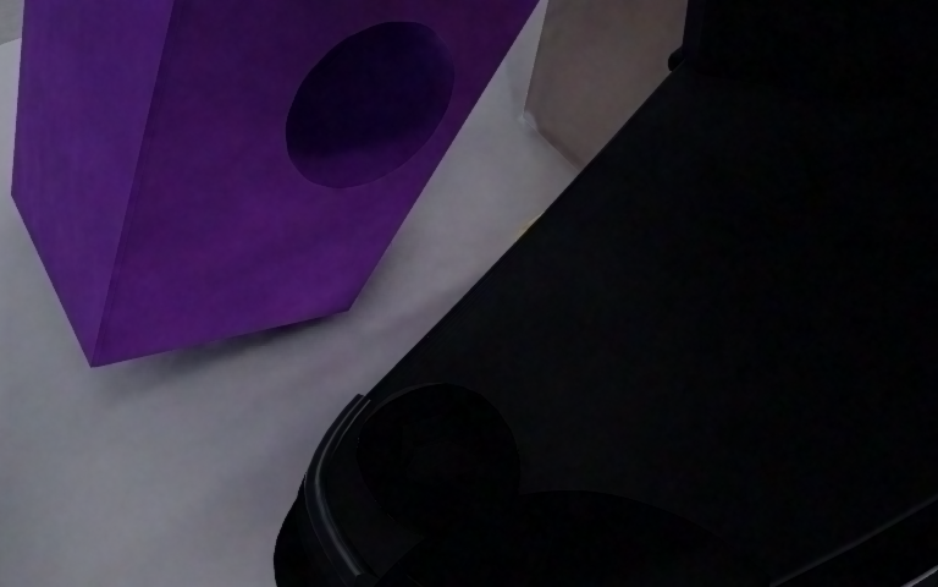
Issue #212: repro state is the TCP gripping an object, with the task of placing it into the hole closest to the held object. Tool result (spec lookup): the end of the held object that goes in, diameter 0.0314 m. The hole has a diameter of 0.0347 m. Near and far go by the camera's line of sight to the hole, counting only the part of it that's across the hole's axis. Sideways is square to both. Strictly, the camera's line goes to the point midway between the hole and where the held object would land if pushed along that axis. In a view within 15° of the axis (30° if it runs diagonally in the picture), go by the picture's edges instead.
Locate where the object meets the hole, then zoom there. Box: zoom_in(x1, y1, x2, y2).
zoom_in(150, 0, 570, 420)
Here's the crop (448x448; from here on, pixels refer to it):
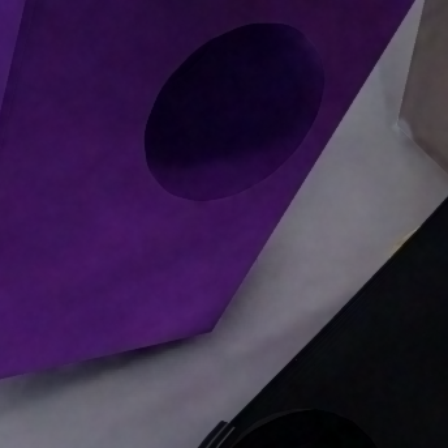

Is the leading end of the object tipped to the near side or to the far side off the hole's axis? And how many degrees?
Far side, 12°

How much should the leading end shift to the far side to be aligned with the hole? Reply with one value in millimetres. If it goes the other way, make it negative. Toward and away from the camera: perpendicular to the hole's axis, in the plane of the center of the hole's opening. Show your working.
Leading end at (396, 248), hole at (240, 122)
Gap along the axis ≈ 31.3 mm
Pushed straight in, it lands at (290, 129)
Its miss has a component of 39.8 px to the far side
Scale that way ≈ 3.63 px/mm
Offset = 39.8 / 3.63 = 11.0 mm
So: -11.0

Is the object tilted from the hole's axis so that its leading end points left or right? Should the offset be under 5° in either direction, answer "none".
Left

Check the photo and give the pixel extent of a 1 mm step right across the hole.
6.0

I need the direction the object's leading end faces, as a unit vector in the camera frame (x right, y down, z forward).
[-0.67, -0.51, 0.53]

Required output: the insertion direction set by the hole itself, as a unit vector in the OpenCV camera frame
[-0.59, -0.74, 0.33]
